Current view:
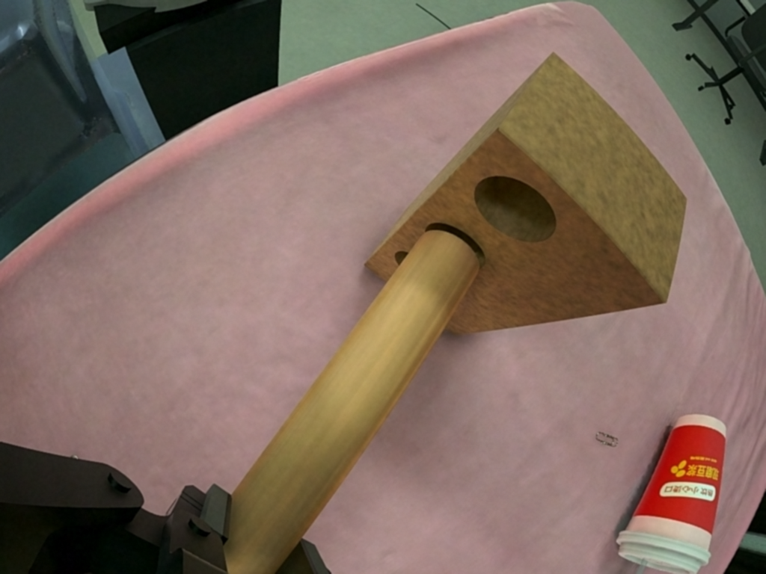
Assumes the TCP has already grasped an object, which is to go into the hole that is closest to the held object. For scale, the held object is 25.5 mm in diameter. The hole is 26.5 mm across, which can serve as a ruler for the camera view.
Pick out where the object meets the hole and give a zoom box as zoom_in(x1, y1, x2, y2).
zoom_in(300, 130, 600, 430)
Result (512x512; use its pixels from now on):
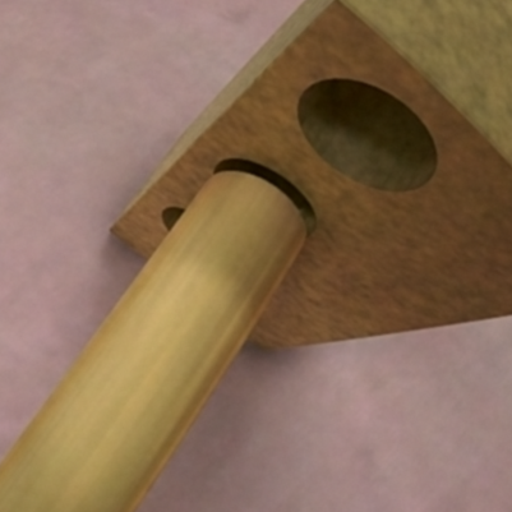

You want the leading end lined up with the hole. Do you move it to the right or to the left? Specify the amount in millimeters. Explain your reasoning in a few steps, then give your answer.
Leading end at (256, 210), hole at (264, 200)
Gap along the axis ≈ 3.2 mm
Pushed straight in, it lands at (263, 199)
Its miss has a component of 0.6 px to the left
Scale that way ≈ 4.46 px/mm
Offset = 0.6 / 4.46 = 0.1 mm
So: right, 0.1 mm

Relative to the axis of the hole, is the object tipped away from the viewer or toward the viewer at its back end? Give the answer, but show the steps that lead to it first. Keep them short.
If it were straight, the object would be seen about 63° from end-on
It's seen about 57° from end-on
Its back end leans 63 - 57 = 6° toward the viewer, so its leading end points away from the viewer
So: toward

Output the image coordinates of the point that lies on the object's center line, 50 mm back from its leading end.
(131, 395)

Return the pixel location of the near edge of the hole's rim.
(280, 174)

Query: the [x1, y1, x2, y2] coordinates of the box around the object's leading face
[207, 168, 308, 249]

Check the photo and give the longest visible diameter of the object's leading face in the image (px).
115 px

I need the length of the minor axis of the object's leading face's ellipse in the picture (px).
61 px

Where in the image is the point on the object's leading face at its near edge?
(274, 182)

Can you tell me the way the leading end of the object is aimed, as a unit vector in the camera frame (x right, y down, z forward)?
[0.55, -0.74, 0.38]

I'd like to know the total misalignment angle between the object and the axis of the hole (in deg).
5°
